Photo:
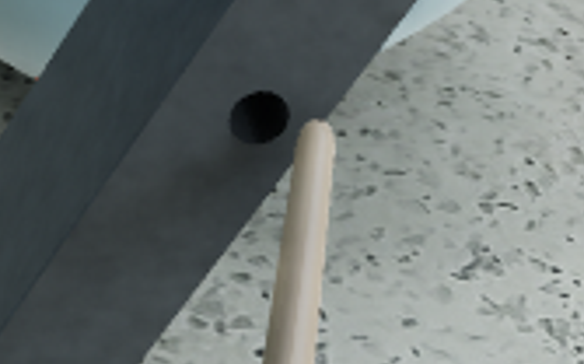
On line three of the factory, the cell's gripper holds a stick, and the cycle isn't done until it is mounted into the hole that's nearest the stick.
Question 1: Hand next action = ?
Swing the stick's rear end 21° right and 12° toward the camera, pivoting on its leading end. Move the stick 5.1 mm left. Then slide it straight in.
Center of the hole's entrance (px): (259, 118)
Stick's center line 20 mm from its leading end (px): (295, 303)
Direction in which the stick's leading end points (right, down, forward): [0.05, -0.84, 0.55]
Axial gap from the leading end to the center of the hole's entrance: 4.7 mm
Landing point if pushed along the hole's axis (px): (307, 97)
